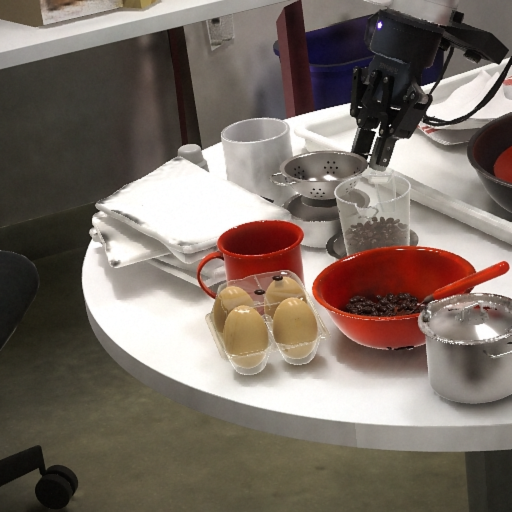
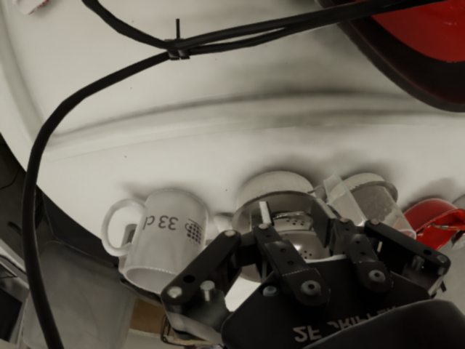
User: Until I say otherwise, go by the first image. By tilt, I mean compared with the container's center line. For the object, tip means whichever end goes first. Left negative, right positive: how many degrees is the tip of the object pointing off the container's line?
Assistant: -2°

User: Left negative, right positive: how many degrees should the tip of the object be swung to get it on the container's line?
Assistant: 2°
